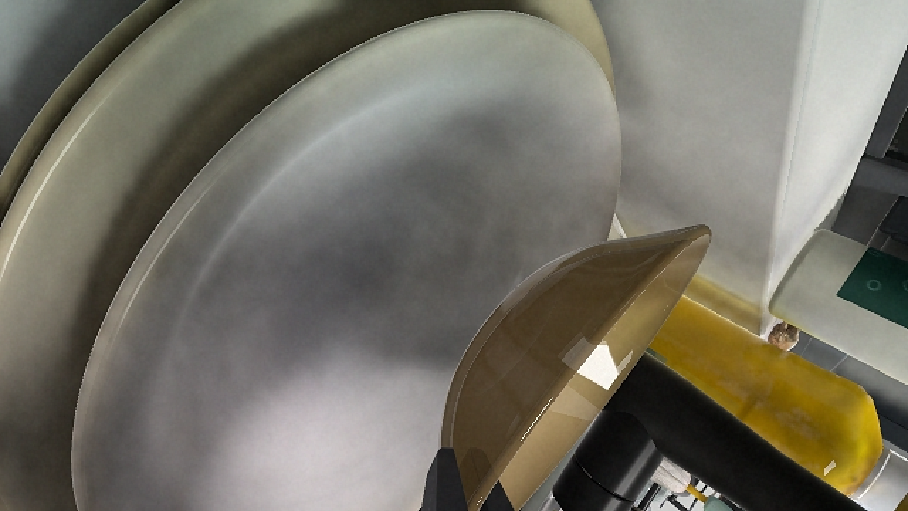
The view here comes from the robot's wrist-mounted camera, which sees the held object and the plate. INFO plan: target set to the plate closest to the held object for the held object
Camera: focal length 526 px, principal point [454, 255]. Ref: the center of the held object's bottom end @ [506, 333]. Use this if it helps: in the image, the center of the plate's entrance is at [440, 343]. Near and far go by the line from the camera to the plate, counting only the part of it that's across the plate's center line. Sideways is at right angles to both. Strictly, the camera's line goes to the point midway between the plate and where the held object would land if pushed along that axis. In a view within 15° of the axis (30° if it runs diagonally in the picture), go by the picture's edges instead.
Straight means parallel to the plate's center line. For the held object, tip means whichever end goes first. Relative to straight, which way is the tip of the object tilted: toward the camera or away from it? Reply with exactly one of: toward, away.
toward
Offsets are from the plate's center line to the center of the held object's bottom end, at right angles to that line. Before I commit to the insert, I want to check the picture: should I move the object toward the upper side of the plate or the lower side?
Move it toward the lower side in the picture.
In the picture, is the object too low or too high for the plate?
It's too high in the picture.
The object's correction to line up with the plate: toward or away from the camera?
Toward
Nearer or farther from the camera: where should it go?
nearer
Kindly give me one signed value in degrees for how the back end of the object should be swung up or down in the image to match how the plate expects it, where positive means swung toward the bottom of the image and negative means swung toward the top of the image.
-2°
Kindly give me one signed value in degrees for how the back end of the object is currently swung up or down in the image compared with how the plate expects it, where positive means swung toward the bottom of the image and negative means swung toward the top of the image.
+2°
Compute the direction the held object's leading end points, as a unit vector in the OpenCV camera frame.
[-0.72, -0.54, 0.43]
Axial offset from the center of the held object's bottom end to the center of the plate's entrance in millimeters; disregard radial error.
9 mm
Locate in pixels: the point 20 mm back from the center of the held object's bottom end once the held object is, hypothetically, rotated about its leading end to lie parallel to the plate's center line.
[555, 370]
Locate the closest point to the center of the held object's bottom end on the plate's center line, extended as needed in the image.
[461, 360]
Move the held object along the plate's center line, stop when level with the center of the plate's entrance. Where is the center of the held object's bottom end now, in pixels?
[485, 318]
